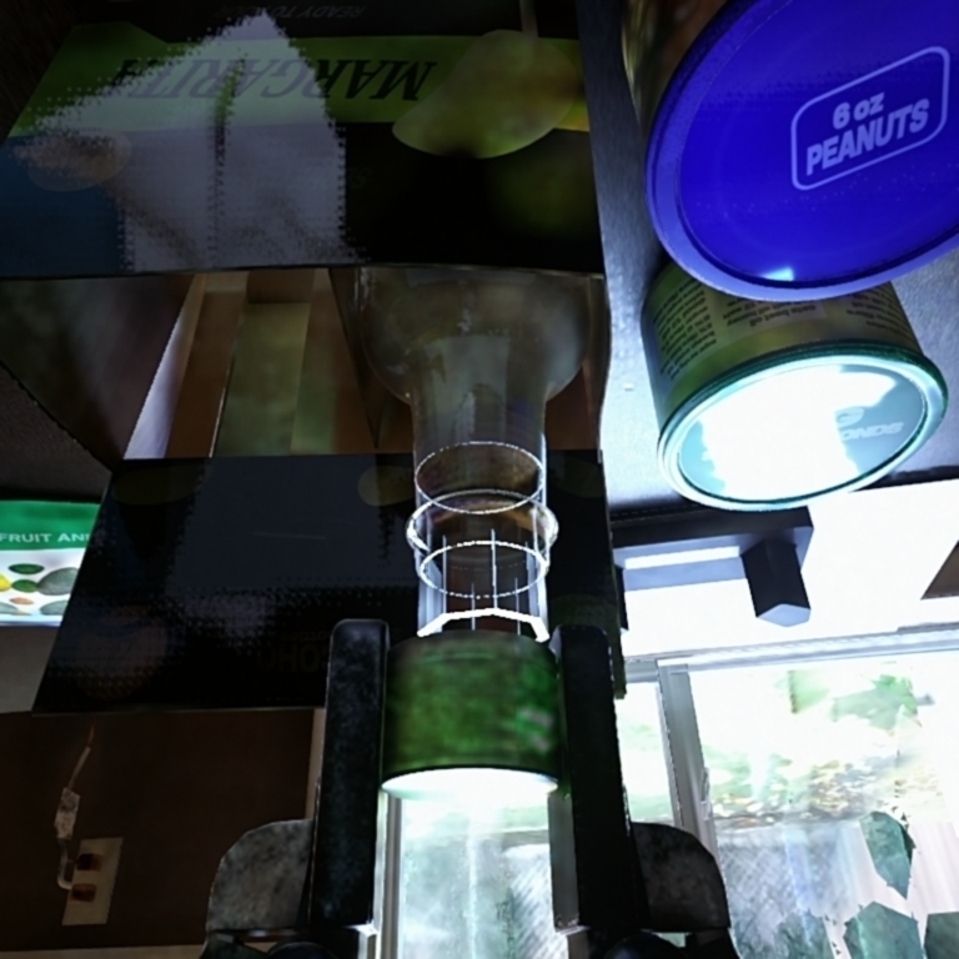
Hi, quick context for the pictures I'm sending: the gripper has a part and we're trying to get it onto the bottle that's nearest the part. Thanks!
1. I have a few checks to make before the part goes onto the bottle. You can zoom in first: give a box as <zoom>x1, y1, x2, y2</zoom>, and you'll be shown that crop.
<zoom>370, 540, 660, 830</zoom>
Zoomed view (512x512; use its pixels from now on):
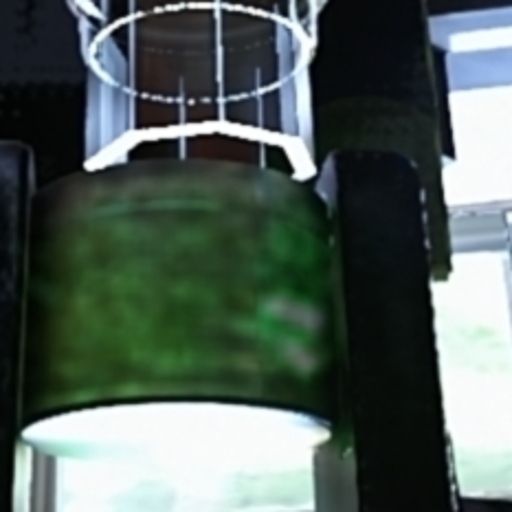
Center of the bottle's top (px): [201, 168]
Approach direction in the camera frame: [-0.02, -0.84, 0.54]
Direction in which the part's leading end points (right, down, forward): [-0.01, -0.84, 0.54]
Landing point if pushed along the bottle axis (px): [175, 149]
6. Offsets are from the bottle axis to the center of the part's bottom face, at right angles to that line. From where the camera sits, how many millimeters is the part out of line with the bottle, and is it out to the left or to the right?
2.3 mm, to the left
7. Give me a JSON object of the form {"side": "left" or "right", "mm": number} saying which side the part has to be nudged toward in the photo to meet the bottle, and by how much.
{"side": "right", "mm": 2.3}
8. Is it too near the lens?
Yes
